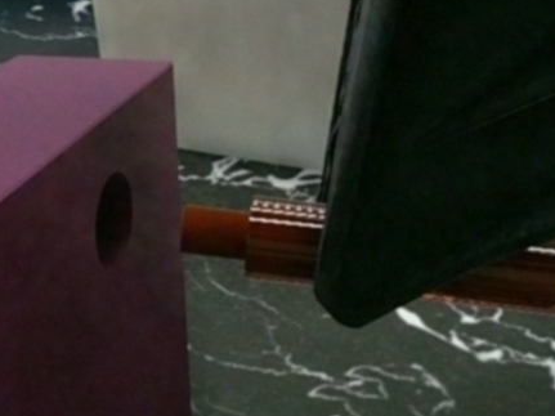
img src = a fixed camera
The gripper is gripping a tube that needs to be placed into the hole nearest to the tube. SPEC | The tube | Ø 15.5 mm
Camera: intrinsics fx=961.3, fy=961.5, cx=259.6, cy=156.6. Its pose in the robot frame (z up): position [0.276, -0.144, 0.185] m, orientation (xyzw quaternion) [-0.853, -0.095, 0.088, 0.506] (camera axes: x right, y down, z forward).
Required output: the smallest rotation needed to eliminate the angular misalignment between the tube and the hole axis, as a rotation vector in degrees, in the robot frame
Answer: [0, -9, -10]
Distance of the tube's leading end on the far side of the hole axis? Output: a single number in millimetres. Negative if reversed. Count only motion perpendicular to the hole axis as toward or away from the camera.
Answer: -3.5
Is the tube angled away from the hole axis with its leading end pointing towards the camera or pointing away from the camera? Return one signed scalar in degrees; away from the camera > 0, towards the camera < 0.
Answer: -13
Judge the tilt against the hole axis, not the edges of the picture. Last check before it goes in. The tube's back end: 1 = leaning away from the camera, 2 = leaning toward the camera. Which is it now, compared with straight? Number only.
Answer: 1
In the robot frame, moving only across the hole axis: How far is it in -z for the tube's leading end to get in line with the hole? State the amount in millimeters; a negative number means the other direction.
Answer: 1.6
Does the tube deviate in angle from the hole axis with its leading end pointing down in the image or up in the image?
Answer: Up
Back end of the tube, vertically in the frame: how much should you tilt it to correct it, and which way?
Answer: 2°, up
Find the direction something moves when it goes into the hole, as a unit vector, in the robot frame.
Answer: [-1.00, -0.03, 0.00]
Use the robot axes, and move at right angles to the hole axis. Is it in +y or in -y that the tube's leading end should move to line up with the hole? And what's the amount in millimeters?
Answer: +y, 3.2 mm
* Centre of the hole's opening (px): (114, 220)
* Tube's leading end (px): (183, 228)
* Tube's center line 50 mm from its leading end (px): (448, 260)
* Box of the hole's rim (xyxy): [95, 171, 132, 270]
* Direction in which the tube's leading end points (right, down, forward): [-0.99, -0.12, 0.00]
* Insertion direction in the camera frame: [-0.97, -0.06, 0.22]
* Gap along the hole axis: 15.1 mm
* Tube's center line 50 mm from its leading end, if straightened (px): (455, 250)
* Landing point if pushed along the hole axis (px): (107, 222)
